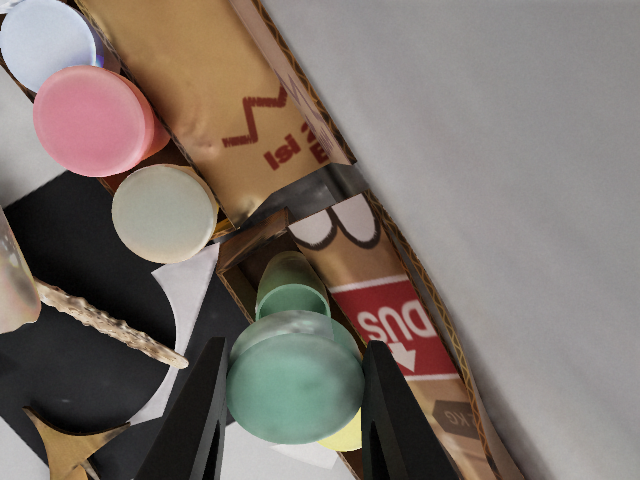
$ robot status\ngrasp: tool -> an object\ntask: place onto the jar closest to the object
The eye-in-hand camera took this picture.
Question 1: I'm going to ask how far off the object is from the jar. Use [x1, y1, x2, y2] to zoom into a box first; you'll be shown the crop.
[150, 170, 450, 470]
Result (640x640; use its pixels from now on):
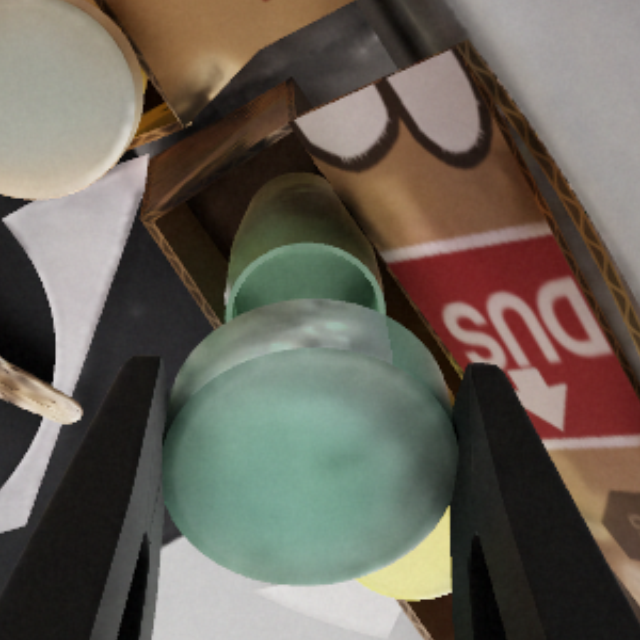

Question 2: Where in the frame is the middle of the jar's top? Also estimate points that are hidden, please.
[306, 318]

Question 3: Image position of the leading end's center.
[309, 418]

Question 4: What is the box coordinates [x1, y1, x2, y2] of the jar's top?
[225, 242, 385, 391]

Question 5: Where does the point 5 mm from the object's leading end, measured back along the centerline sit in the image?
[310, 449]

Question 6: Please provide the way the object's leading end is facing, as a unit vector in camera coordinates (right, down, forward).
[-0.07, -0.37, 0.93]

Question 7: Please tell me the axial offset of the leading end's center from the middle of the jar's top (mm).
44 mm

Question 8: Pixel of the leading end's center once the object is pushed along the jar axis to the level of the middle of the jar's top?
[300, 271]

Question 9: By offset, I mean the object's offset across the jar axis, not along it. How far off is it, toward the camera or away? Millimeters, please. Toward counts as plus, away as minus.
+8 mm

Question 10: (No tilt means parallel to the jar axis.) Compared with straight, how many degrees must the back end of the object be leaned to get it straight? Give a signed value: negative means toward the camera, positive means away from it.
-8°

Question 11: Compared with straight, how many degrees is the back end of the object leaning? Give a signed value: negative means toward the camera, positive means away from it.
+8°
